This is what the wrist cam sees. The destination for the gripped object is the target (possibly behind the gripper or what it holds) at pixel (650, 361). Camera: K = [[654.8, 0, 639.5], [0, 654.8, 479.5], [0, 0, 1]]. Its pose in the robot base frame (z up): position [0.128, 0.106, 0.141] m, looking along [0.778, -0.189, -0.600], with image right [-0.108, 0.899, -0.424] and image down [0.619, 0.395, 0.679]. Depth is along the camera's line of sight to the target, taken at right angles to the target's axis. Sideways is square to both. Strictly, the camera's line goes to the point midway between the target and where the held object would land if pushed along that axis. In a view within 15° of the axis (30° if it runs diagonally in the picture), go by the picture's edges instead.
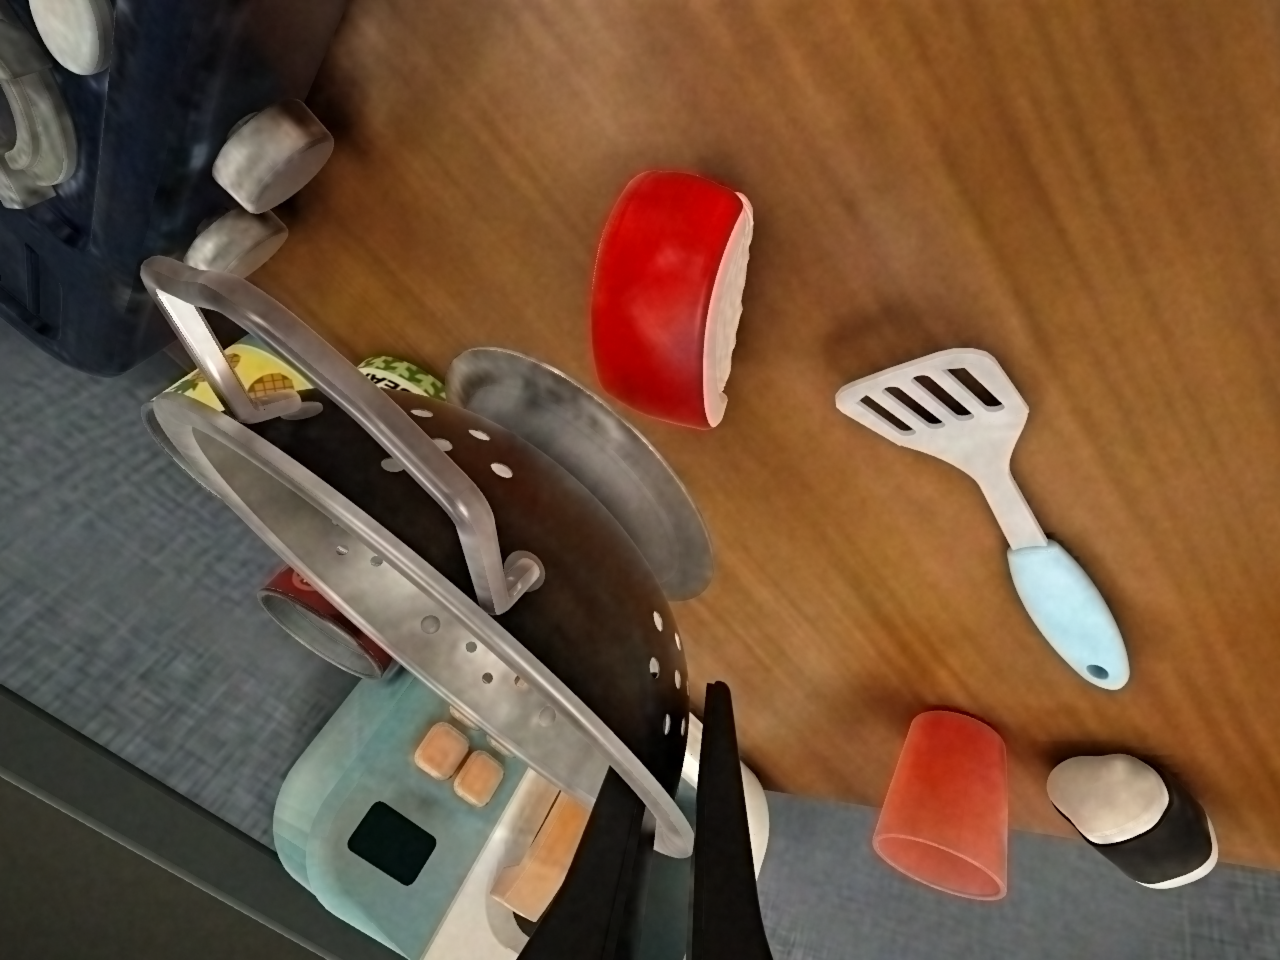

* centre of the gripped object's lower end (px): (573, 484)
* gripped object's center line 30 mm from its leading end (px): (459, 611)
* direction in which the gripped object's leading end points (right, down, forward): [0.57, -0.68, 0.47]
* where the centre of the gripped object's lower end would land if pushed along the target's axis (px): (651, 375)
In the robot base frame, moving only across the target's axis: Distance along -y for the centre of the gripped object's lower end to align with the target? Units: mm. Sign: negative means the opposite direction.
1
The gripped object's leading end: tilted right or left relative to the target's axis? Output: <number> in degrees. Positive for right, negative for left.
6
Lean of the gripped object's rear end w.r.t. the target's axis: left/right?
left
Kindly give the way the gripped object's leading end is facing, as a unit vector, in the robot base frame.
[-0.12, 0.16, -0.98]
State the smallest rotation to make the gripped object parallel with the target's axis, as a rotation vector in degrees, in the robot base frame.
[-9, -7, 0]
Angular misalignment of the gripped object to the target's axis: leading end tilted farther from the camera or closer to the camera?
closer
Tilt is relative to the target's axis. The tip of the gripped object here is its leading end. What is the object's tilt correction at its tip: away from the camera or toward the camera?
The tip needs 9° away from the camera.
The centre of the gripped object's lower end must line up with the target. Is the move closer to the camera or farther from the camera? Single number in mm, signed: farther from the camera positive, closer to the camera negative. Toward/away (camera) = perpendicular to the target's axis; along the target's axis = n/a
-3
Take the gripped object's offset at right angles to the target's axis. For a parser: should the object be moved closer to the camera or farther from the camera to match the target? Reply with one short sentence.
It should be moved closer to the camera.
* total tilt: 11 deg
